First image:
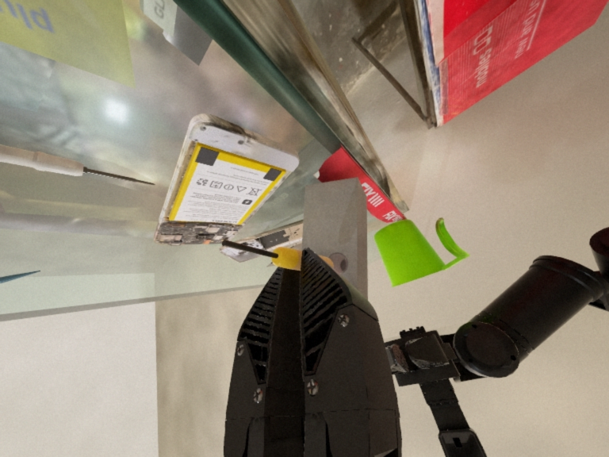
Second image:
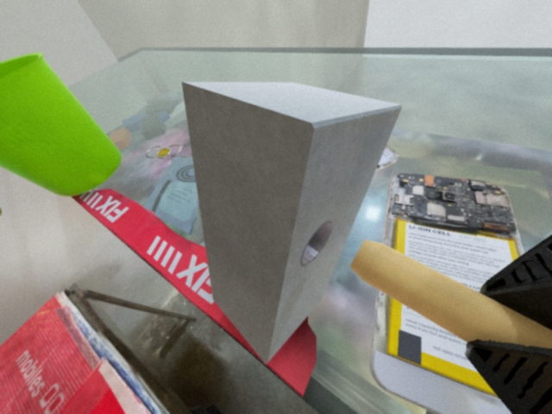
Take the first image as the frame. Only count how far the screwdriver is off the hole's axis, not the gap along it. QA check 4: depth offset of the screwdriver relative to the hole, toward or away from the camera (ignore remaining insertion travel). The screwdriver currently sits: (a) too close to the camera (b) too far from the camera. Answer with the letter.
b

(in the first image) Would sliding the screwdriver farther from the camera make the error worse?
Yes

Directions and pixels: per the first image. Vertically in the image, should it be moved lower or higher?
Higher

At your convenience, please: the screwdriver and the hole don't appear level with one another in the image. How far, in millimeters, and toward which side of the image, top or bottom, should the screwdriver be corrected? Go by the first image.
Toward the top, 3.3 mm

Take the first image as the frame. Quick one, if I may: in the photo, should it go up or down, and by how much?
Up, 3.3 mm

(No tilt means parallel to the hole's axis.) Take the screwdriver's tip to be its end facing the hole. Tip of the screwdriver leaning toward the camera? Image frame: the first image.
Yes

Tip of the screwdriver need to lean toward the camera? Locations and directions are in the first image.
No
